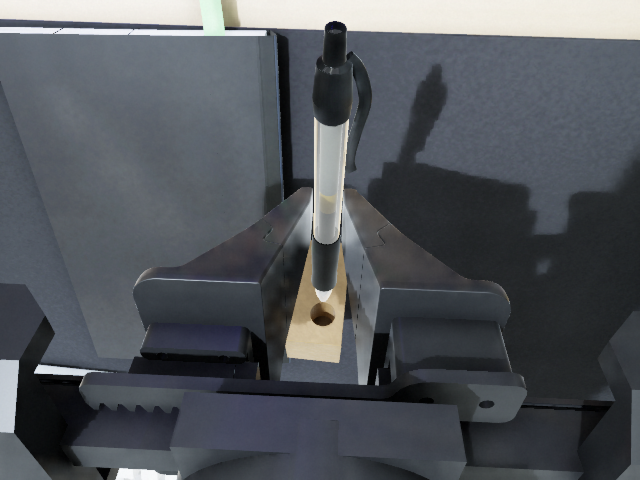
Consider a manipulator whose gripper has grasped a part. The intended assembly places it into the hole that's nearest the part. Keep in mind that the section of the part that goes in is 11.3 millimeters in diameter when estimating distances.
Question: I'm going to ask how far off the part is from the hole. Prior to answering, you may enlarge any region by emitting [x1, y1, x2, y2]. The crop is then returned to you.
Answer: [270, 240, 370, 340]
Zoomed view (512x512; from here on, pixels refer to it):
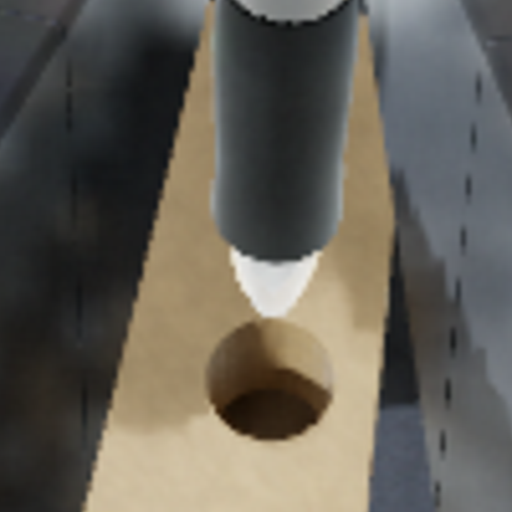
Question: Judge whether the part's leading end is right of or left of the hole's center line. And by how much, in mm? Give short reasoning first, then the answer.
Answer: Leading end at (272, 299), hole at (270, 379)
Gap along the axis ≈ 21.2 mm
Pushed straight in, it lands at (270, 379)
Its miss has a component of 0.5 px right
Scale that way ≈ 10.03 px/mm
Offset = 0.5 / 10.03 = 0.0 mm
Final answer: 0.0 mm
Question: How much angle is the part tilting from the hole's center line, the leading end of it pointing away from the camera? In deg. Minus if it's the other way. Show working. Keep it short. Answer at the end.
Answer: If it were straight, the part would be seen about 22° from end-on
It's seen about 27° from end-on
Its back end leans 27 - 22 = 5° away from the camera, so its leading end points towards the camera
Final answer: -5
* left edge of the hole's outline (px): (205, 378)
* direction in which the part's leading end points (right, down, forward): [-0.02, 0.55, 0.84]
